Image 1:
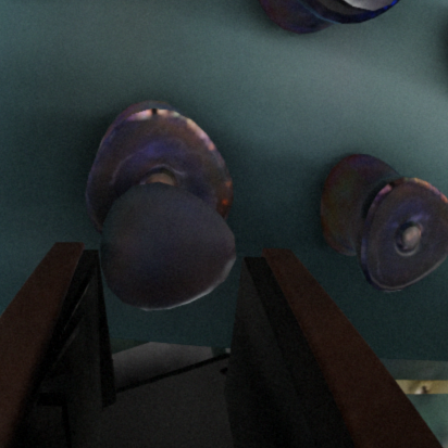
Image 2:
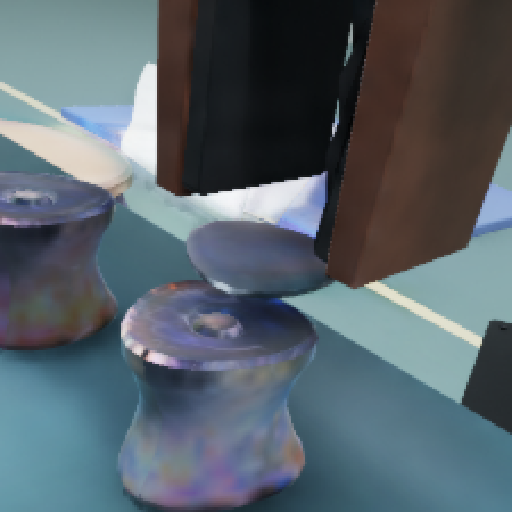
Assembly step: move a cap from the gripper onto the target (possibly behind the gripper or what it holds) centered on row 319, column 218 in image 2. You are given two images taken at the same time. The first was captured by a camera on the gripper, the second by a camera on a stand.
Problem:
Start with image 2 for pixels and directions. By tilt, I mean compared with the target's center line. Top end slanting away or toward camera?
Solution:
toward
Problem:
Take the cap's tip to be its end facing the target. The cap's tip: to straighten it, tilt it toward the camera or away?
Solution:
Toward, by 3°.
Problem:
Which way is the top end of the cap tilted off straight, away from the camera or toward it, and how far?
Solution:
Toward the camera, 3 degrees
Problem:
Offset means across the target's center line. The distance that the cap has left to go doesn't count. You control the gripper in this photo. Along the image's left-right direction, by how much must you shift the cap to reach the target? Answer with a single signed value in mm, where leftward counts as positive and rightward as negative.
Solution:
+4.8 mm
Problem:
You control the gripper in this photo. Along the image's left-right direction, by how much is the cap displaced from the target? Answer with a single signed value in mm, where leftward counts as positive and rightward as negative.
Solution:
-4.8 mm
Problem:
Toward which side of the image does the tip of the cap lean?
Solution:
Left
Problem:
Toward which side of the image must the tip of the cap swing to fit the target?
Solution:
Right
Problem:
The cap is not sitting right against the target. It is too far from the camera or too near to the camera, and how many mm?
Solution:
Too far from the camera, by 6.2 mm.
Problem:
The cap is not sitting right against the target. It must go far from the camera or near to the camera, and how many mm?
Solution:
Near to the camera, by 6.2 mm.
